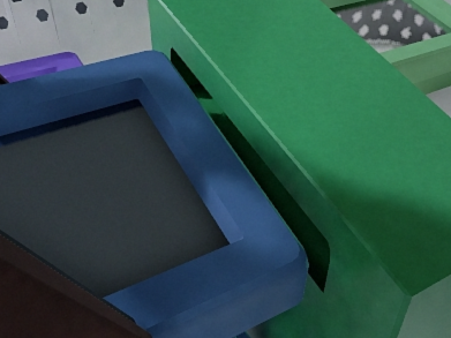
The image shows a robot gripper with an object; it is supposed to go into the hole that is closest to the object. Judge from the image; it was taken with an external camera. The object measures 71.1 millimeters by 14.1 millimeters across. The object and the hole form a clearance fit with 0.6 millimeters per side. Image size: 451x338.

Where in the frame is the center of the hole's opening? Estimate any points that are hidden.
x=239, y=156
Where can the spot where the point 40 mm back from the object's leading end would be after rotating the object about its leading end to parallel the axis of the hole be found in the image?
x=35, y=227
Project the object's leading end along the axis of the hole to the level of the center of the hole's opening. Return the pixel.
x=242, y=153
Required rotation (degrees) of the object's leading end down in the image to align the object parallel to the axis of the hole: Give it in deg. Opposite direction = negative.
-1
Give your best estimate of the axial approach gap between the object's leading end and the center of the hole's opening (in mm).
3.4 mm
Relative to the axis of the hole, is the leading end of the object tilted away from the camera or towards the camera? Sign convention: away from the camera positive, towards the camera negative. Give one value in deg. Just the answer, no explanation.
-1
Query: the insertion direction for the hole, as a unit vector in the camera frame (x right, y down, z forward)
[0.80, -0.32, 0.52]
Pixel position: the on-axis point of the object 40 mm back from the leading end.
x=34, y=225
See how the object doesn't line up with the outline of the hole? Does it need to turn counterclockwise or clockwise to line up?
counterclockwise
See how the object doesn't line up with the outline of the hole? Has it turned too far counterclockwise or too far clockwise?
clockwise
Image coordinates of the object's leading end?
x=228, y=158
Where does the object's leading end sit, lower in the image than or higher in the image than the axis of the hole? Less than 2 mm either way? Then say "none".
none
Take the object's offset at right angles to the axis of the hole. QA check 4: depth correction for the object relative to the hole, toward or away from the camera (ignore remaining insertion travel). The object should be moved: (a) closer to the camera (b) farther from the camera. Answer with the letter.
b
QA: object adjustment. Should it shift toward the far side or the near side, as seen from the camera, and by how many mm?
Far side, 2.7 mm
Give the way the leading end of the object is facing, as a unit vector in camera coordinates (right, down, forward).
[0.81, -0.31, 0.50]
